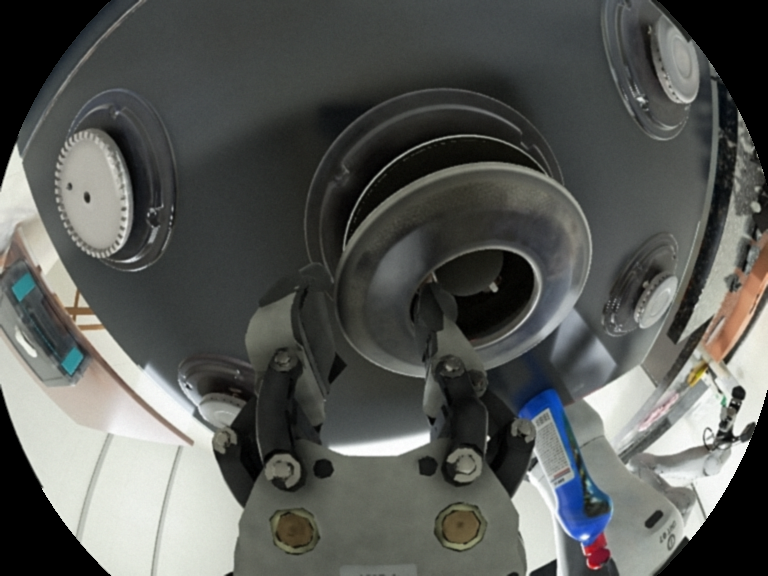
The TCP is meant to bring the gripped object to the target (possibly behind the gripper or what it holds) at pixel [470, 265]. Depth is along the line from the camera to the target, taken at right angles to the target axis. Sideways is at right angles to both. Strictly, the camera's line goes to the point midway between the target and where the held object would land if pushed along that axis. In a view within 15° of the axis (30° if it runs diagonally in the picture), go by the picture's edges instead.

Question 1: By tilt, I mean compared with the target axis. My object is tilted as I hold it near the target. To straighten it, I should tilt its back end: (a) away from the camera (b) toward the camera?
b

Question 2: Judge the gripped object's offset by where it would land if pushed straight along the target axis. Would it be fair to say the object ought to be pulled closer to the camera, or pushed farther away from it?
pulled

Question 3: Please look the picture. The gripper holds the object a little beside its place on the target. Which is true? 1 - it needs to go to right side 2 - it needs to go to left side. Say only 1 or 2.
1

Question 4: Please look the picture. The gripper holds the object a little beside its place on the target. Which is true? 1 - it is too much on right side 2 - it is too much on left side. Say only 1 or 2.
2

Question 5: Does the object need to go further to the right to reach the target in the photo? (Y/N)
Y

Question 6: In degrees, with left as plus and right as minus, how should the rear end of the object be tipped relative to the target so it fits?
-5°

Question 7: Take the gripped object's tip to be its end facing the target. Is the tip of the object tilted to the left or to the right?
The tip is tilted to the right.
